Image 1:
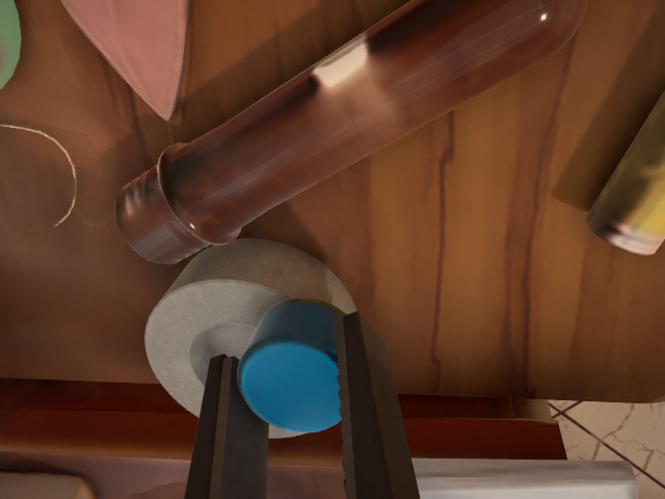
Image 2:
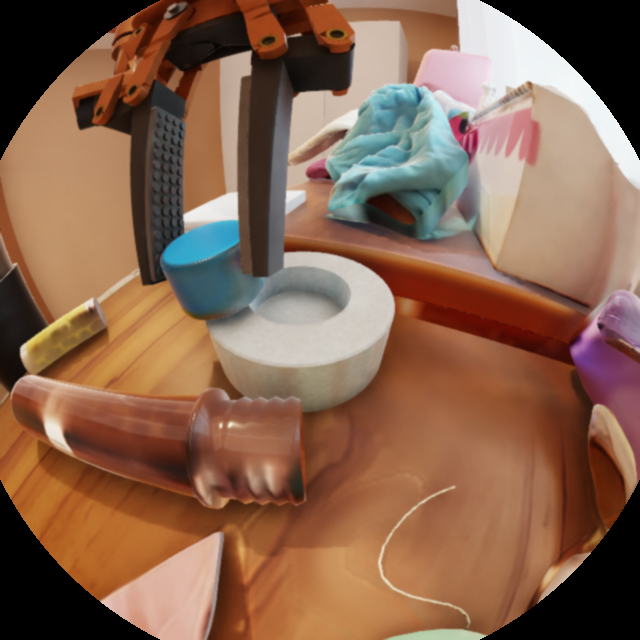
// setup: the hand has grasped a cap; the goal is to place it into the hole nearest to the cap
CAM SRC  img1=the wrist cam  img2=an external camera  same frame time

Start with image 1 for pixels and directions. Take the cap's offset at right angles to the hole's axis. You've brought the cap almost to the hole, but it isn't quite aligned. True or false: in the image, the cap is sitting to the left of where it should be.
False
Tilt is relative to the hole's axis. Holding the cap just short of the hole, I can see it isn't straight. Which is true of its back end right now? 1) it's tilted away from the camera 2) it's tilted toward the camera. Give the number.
2
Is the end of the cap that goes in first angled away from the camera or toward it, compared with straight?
away
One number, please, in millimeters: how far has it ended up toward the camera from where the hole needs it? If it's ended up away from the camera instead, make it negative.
+23.1 mm
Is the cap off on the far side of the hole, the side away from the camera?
No
